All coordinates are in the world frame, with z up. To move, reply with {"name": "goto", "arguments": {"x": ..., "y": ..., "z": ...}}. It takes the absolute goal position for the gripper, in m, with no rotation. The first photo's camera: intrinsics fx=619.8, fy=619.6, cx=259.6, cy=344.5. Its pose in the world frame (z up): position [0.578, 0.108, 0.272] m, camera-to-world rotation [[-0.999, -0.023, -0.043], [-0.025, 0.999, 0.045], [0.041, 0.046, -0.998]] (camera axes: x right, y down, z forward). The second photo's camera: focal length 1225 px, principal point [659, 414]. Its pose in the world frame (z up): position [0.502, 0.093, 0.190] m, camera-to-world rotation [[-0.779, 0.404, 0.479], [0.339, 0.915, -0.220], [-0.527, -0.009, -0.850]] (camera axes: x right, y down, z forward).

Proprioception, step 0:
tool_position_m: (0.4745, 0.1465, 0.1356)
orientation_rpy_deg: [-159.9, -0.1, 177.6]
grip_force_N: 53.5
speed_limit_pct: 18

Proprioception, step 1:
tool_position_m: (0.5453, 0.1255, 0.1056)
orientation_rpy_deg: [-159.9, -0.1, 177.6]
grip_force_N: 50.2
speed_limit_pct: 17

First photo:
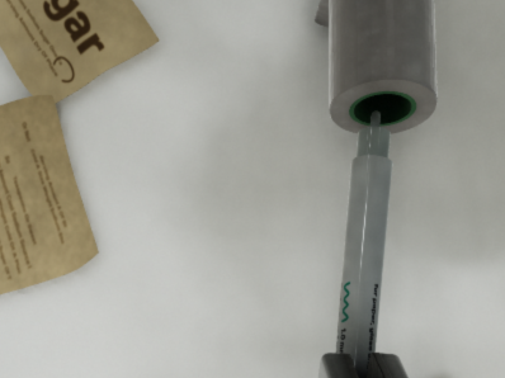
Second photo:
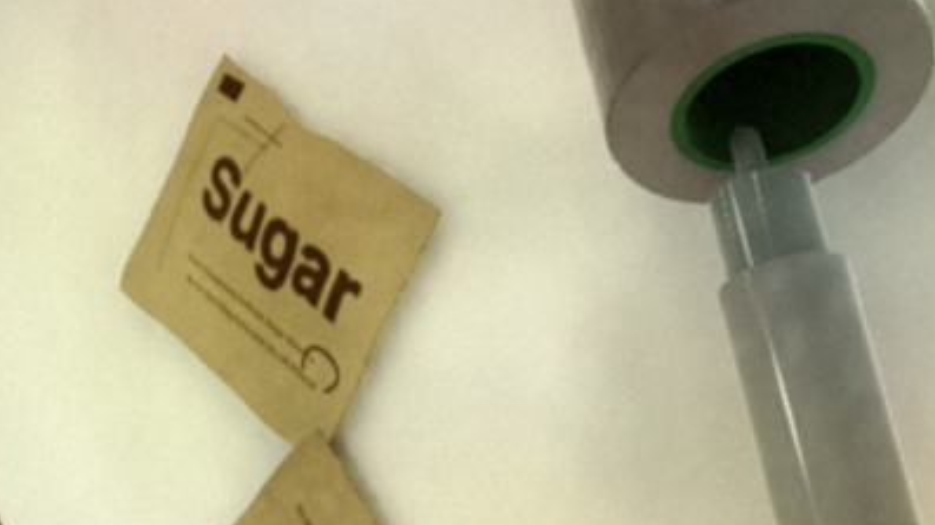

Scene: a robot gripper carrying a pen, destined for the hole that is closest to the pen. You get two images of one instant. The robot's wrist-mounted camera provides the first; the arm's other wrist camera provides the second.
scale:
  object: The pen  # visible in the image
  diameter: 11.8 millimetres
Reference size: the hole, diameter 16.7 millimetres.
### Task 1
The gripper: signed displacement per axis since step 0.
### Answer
(0.0708, -0.0210, -0.0300)
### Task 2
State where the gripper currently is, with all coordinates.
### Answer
(0.5453, 0.1255, 0.1056)
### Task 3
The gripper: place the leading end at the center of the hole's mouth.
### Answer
{"name": "goto", "arguments": {"x": 0.5428, "y": 0.1240, "z": 0.1025}}
